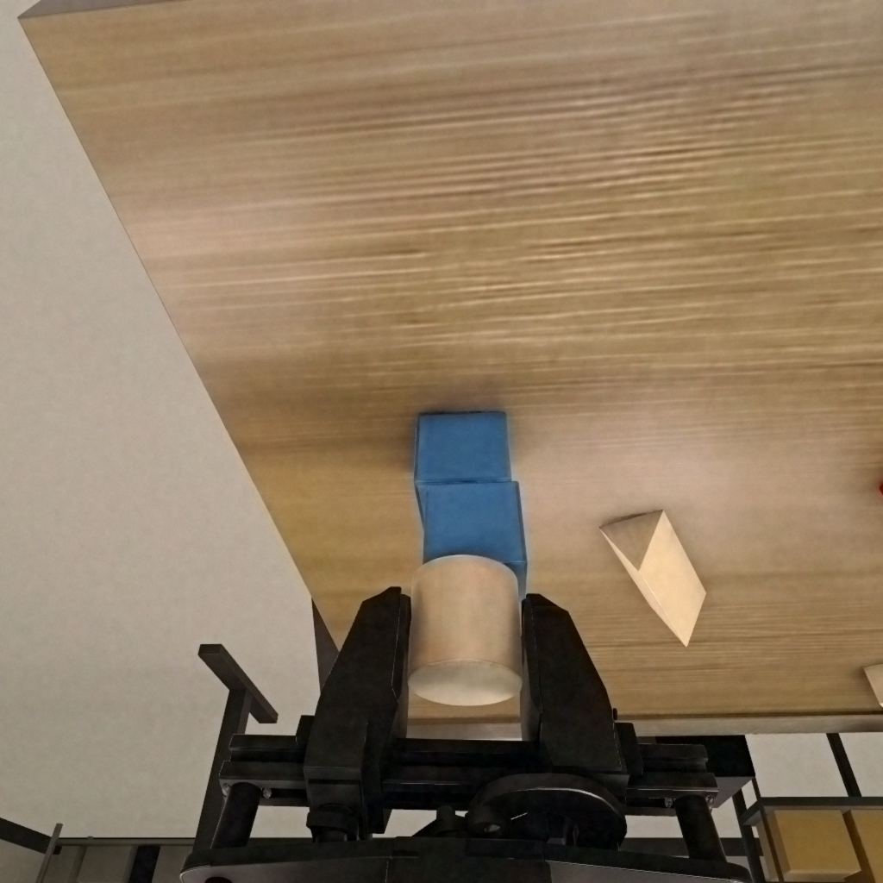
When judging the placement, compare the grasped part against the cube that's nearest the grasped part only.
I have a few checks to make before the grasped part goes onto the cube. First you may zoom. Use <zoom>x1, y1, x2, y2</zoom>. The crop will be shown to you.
<zoom>340, 530, 550, 740</zoom>
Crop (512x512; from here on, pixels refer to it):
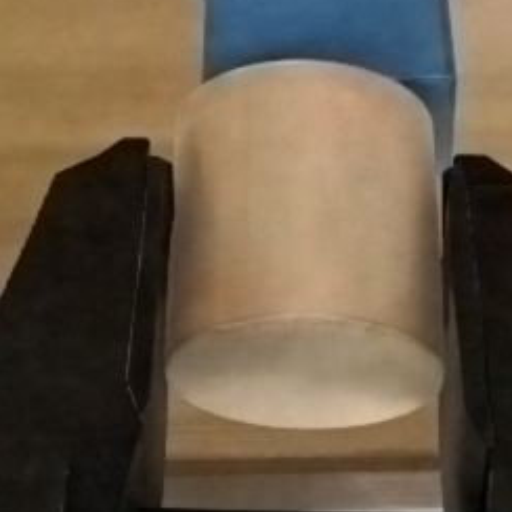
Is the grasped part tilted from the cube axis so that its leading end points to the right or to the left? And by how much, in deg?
1° right
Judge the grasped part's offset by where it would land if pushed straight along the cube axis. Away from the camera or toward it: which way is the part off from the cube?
toward
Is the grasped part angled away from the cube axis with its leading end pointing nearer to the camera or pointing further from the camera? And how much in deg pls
0°
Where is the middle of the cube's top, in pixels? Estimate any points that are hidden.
(332, 144)
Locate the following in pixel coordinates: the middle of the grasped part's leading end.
(304, 125)
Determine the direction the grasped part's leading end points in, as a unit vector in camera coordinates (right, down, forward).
[0.03, -0.75, 0.66]
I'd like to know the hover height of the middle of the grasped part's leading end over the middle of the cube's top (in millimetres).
1.2
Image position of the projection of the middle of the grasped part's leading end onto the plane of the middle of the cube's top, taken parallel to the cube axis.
(304, 116)
